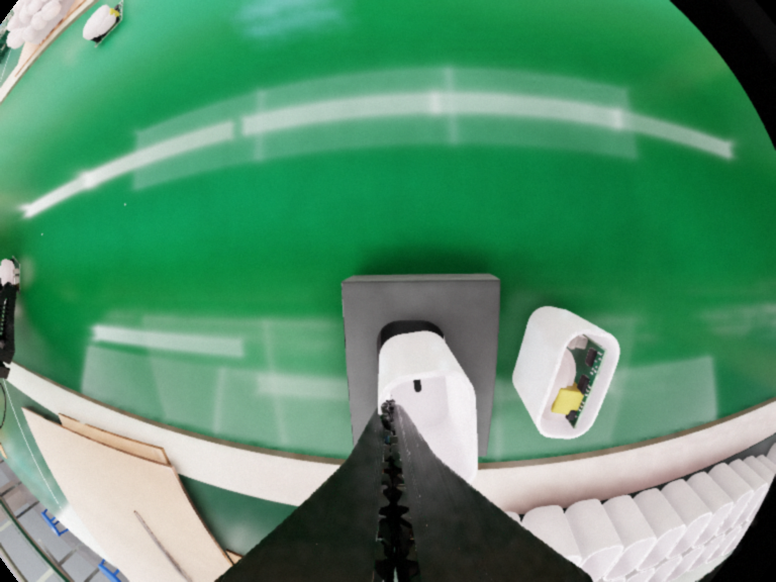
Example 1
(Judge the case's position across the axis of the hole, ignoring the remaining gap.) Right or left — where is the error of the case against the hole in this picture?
Right
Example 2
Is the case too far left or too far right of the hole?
right
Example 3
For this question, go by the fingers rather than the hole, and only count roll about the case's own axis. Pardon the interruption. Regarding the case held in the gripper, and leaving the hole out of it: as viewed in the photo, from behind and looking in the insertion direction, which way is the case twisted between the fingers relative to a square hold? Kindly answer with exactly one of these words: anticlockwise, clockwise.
anticlockwise
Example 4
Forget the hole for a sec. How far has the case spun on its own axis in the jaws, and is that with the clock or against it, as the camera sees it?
7 degrees against the clock
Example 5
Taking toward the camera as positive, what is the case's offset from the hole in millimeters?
-3 mm
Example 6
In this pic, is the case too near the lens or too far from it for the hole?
Too far
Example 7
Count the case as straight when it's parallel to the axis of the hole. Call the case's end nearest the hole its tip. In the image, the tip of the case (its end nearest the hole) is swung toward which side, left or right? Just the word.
left
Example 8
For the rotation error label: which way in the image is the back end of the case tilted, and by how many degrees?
Right, 8°
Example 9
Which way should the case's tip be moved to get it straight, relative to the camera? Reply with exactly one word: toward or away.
toward
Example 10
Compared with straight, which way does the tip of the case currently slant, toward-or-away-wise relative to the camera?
Away from the camera
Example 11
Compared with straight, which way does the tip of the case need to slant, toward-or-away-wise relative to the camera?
Toward the camera
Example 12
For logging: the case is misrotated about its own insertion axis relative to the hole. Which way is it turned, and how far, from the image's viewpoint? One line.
counterclockwise 7 degrees
